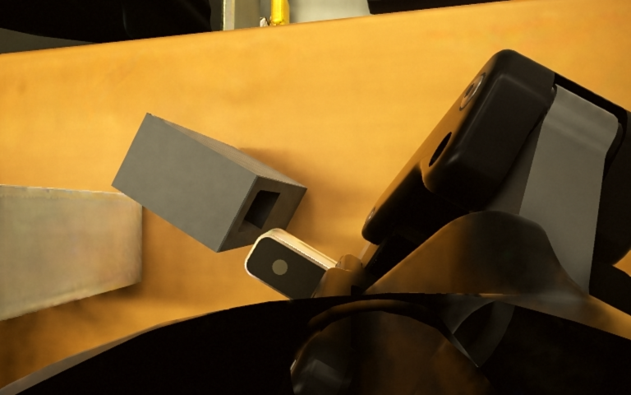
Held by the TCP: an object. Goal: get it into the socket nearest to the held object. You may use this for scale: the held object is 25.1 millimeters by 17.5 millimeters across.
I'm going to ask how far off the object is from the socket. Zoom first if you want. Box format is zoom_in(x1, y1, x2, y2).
zoom_in(140, 150, 360, 370)
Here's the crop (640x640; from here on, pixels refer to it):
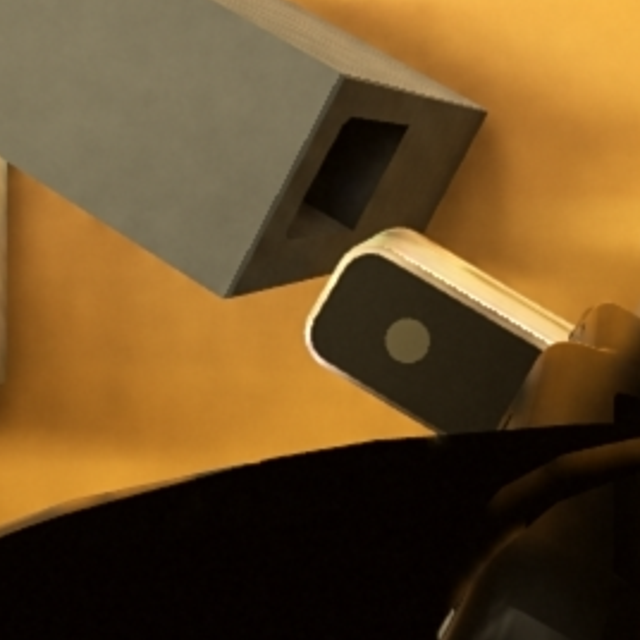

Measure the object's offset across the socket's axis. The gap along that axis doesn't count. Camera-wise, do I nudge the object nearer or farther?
farther

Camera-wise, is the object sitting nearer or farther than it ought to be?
nearer

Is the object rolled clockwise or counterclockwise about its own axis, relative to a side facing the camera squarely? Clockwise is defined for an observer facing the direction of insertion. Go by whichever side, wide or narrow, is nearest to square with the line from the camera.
Counterclockwise

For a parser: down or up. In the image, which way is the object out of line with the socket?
down

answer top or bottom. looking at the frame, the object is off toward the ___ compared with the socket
bottom

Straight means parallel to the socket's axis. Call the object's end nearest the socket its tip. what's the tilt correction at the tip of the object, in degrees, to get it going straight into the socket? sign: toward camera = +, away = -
-10°

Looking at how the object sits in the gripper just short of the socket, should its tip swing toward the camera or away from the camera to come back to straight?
Its tip should swing 10° away from the camera.
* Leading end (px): (341, 276)
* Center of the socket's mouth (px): (350, 178)
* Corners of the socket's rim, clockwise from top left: (346, 115), (409, 125), (353, 231), (280, 241)
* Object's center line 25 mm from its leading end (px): (498, 369)
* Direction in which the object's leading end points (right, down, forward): [-0.86, -0.51, 0.04]
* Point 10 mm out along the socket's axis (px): (408, 212)
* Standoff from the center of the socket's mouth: 7 mm
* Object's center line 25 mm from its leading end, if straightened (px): (496, 371)
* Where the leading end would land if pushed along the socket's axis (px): (297, 249)
